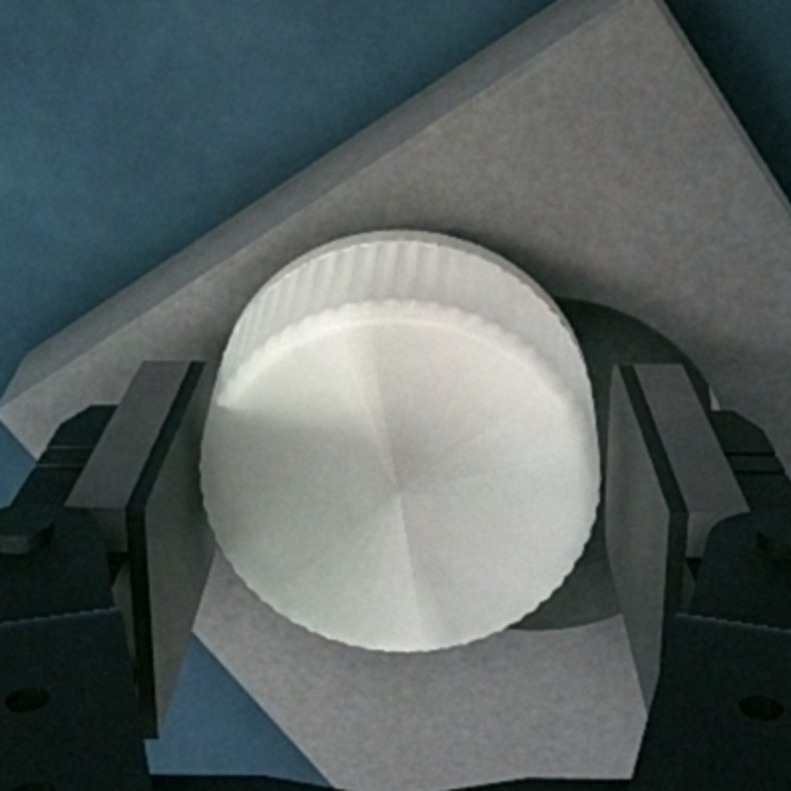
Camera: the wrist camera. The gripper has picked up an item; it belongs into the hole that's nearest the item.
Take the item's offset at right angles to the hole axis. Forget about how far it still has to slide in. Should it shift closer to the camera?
No
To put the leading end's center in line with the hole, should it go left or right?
Right
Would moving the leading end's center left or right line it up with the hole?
Right
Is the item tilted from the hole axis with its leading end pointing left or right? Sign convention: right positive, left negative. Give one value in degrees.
1
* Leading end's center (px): [405, 403]
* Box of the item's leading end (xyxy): [221, 228, 589, 560]
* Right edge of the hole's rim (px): [732, 461]
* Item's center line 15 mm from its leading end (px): [401, 471]
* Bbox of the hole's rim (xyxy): [347, 296, 729, 630]
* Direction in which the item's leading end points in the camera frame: [0.02, -0.40, 0.92]
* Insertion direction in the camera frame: [0.01, -0.41, 0.91]
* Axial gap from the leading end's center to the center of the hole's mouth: 3.1 mm
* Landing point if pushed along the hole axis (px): [405, 389]
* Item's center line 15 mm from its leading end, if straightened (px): [403, 473]
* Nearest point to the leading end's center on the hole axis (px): [539, 486]
